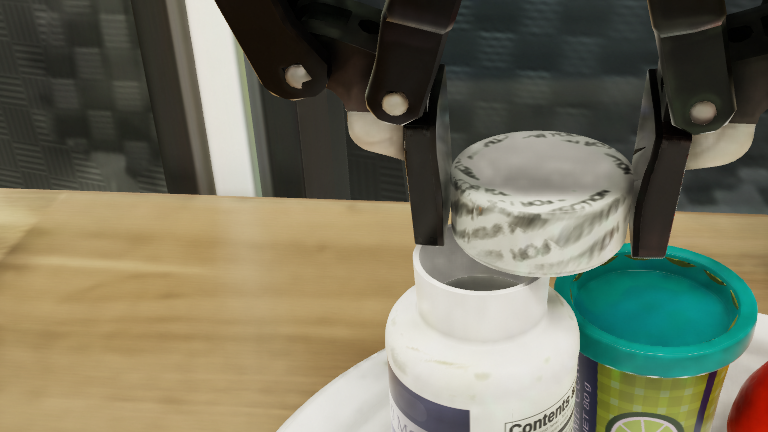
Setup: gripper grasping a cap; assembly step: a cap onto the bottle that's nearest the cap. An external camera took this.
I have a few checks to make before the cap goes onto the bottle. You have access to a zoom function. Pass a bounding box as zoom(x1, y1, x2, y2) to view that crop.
zoom(280, 2, 710, 432)
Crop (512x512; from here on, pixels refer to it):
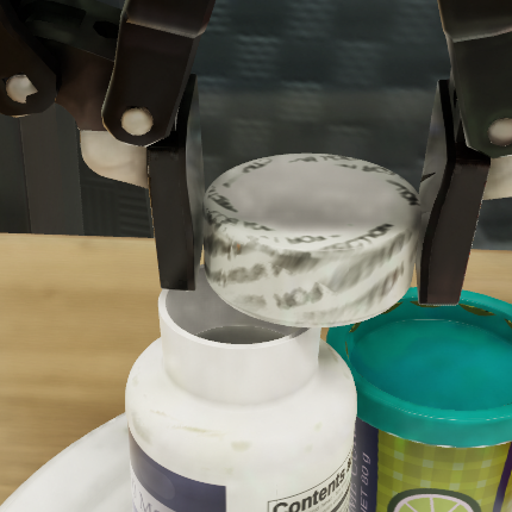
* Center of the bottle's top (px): (240, 300)
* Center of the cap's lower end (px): (305, 274)
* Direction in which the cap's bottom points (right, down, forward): [0.04, 0.86, 0.50]
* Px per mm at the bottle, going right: 5.3
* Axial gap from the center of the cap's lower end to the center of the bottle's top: 2.6 mm
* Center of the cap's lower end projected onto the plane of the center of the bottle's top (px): (305, 286)
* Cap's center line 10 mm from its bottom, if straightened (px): (307, 229)
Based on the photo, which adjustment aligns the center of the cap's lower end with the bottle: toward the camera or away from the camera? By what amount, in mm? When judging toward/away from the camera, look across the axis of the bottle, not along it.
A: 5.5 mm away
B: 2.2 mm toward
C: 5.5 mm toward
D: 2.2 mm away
C
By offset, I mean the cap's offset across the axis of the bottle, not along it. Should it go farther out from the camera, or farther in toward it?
Farther in toward the camera, 5.5 mm.
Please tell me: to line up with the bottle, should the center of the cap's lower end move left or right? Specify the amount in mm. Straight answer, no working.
12.3 mm left
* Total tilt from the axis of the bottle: 1 degree
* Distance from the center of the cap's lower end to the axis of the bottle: 13.5 mm
